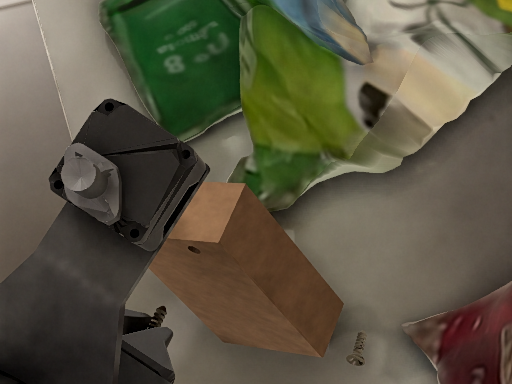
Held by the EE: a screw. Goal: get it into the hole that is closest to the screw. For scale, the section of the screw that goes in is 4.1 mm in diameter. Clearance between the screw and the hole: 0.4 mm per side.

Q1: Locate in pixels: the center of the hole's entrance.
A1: [194, 249]
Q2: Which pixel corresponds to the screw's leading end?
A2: [163, 306]
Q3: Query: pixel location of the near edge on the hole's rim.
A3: [195, 247]
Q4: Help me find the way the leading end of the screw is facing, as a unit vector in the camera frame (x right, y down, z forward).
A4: [0.38, -0.84, 0.39]
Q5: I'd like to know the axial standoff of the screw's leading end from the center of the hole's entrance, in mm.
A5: 22.4 mm
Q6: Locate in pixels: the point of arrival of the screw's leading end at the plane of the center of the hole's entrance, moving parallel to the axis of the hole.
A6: [189, 252]
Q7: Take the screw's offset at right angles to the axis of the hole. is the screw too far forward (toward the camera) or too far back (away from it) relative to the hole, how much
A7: too far back, 3.8 mm
